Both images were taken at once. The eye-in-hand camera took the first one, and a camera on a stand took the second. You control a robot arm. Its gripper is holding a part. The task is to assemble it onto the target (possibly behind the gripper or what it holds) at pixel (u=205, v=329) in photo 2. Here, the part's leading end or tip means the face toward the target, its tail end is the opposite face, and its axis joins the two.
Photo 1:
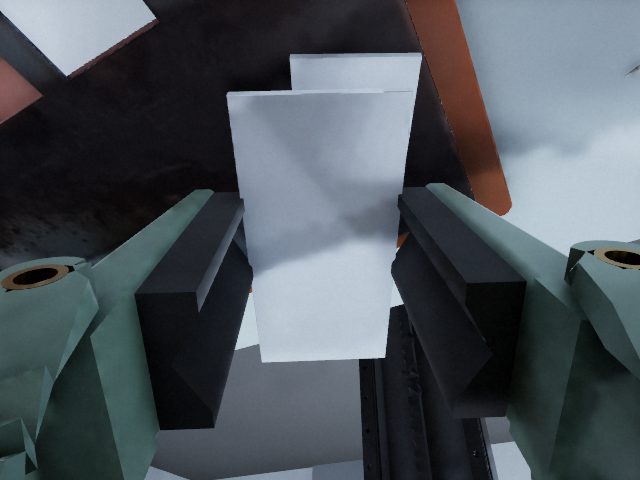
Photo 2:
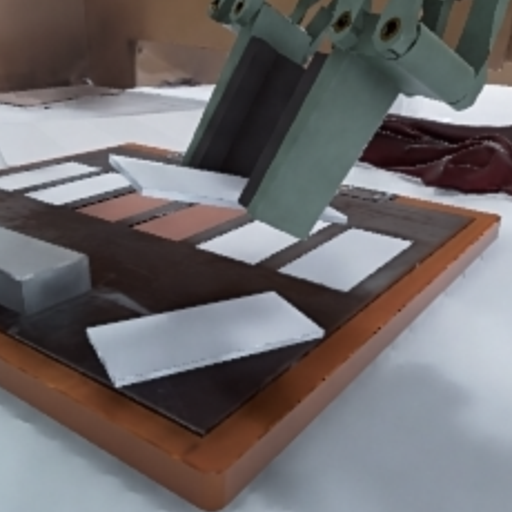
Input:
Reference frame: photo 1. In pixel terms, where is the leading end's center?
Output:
[321, 248]
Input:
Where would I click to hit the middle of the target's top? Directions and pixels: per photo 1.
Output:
[351, 168]
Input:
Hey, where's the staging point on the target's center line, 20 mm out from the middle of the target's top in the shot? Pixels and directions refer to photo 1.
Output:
[352, 211]
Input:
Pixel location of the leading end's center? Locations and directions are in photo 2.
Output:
[230, 193]
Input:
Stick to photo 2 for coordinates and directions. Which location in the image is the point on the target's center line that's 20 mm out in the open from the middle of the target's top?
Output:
[206, 277]
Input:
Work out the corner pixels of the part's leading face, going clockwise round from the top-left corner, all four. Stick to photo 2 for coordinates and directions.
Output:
[108, 161], [293, 191], [345, 223], [141, 195]
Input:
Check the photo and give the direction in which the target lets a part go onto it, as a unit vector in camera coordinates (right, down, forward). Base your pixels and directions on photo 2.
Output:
[-0.02, 0.91, 0.42]
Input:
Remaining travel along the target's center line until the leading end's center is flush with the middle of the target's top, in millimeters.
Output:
45 mm
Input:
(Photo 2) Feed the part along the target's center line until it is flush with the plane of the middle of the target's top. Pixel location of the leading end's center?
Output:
[227, 312]
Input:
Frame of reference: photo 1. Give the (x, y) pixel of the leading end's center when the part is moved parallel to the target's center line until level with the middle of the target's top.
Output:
[324, 136]
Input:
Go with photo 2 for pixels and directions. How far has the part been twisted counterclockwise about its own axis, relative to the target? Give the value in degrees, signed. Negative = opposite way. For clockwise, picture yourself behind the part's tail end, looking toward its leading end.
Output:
-1
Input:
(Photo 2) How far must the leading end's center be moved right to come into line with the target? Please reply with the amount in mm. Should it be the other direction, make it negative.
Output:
-8
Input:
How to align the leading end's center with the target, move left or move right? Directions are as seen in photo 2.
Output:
Left
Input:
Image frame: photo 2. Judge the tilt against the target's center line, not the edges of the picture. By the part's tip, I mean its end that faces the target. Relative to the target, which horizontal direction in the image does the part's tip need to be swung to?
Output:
Right
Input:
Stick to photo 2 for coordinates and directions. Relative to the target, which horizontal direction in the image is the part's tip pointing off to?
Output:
Left
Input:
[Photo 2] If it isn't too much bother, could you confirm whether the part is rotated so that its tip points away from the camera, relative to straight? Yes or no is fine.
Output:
No
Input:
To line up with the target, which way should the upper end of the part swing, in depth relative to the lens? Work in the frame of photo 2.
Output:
Toward the lens
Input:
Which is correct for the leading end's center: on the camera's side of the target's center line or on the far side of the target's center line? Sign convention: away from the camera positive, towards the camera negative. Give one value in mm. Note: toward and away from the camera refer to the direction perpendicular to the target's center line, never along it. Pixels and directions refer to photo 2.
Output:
+13
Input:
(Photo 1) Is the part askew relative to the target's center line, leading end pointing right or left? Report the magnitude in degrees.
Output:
Left, 4°
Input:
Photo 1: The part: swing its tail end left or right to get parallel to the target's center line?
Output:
Left
